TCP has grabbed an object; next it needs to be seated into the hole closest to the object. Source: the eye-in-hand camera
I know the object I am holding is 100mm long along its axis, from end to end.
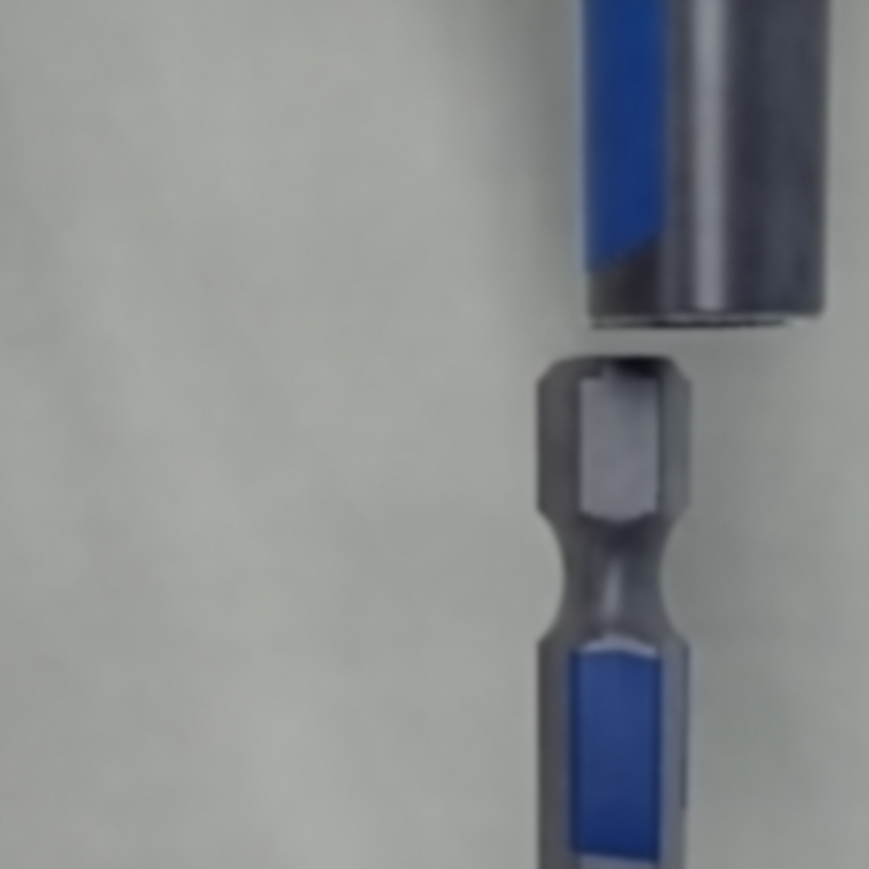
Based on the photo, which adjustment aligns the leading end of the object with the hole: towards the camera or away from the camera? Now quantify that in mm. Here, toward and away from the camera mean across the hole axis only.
Unclear from this view: probably between 8.0 mm towards and 6.0 mm away. I'd look again from closer, or from another side.
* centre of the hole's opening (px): x=704, y=324
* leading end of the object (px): x=613, y=356
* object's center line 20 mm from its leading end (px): x=611, y=797
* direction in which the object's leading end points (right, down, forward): [-0.01, -0.97, -0.24]
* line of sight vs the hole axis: 88 degrees
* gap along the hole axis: 1.1 mm
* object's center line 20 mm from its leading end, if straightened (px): x=614, y=796
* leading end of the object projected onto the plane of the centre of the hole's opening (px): x=613, y=330
